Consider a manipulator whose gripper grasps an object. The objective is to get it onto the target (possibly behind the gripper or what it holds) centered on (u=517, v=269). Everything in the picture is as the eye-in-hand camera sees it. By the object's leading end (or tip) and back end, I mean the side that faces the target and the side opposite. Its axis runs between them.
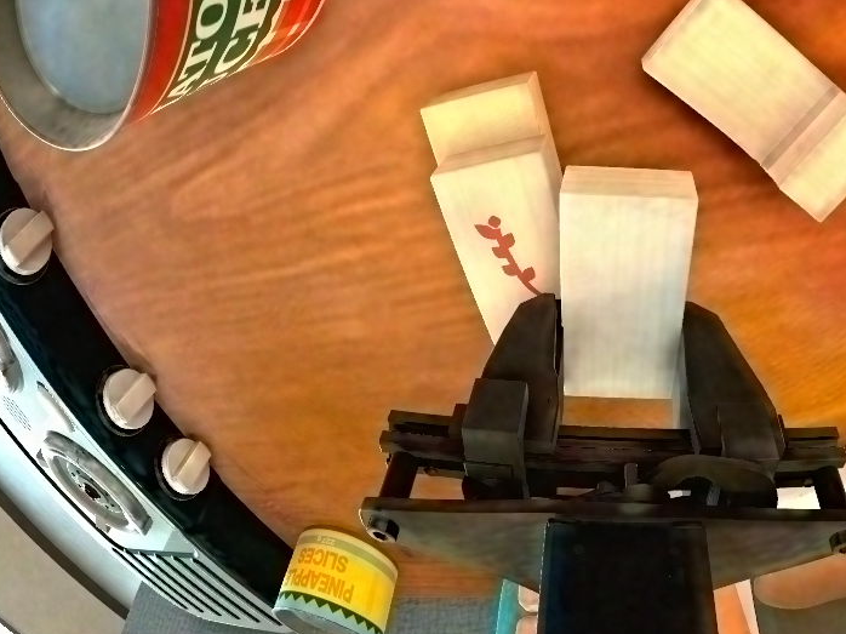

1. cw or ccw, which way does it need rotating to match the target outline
ccw
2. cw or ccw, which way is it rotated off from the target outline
cw
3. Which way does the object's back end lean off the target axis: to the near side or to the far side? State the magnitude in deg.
2 degrees to the far side
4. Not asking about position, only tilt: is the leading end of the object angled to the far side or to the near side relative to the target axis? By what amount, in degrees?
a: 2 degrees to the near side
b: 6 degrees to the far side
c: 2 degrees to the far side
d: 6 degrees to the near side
a
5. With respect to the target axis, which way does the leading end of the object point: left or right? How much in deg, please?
0 degrees
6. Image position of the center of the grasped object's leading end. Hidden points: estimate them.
(622, 275)
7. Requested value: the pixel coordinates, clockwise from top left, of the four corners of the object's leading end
(566, 164), (692, 170), (668, 363), (568, 359)
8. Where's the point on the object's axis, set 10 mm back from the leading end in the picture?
(622, 299)
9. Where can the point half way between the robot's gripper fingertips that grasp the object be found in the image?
(620, 335)
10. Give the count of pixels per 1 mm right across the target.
3.8
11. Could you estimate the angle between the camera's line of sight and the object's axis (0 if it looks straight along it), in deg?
35
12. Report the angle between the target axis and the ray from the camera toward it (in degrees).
33
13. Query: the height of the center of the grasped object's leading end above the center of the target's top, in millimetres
2.4
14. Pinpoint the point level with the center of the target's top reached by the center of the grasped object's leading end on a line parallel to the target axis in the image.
(622, 271)
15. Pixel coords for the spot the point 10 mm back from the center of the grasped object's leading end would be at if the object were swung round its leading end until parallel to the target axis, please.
(623, 298)
